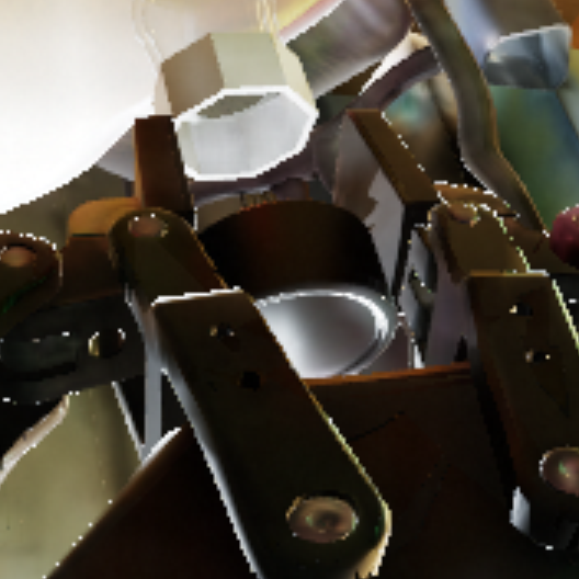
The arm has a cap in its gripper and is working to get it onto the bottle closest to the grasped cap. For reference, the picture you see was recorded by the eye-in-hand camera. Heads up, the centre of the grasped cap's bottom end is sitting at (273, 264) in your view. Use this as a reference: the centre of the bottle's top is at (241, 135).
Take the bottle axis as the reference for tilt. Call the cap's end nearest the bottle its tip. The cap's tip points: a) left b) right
b
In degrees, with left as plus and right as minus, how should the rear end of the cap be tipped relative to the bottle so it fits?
-2°
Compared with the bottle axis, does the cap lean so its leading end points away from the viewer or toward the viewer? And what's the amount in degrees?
9° away
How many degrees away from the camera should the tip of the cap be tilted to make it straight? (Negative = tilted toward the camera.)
-9°
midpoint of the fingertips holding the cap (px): (252, 163)
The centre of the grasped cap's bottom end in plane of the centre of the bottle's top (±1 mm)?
no
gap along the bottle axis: 28.2 mm
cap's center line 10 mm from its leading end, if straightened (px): (287, 316)
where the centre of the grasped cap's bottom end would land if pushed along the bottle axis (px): (238, 133)
